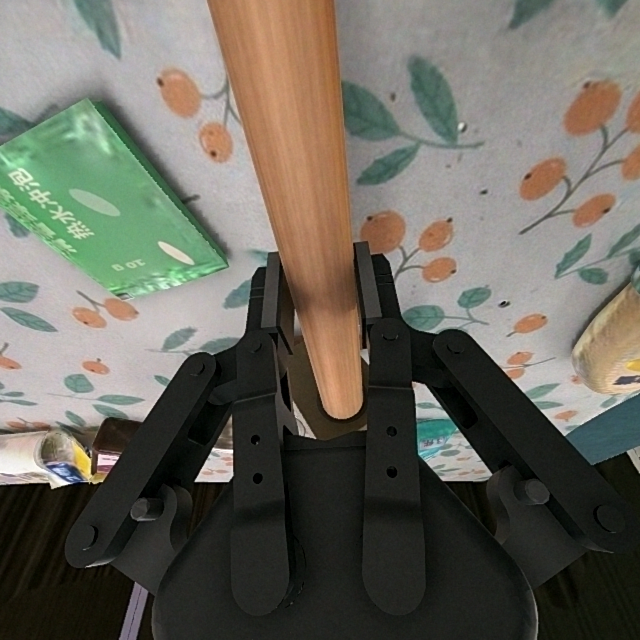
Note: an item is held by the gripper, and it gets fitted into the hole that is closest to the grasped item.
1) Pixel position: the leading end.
(342, 399)
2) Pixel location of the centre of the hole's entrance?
(342, 398)
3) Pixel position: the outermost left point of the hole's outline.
(320, 401)
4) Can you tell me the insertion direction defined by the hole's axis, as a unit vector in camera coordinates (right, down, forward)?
[0.13, 0.64, 0.76]
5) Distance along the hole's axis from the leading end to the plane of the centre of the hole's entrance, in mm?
2.8 mm
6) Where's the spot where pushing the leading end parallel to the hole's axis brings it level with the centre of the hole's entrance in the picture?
(342, 401)
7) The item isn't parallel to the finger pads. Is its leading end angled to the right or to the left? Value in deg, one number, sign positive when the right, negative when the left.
0
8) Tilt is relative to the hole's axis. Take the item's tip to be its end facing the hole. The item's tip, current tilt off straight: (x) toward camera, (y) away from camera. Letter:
x
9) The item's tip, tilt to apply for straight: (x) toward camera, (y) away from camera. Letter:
y
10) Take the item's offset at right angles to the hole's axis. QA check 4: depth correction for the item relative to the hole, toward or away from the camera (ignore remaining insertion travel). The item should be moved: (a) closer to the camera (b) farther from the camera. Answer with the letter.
b
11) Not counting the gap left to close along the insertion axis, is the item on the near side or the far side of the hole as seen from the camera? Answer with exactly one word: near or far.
near
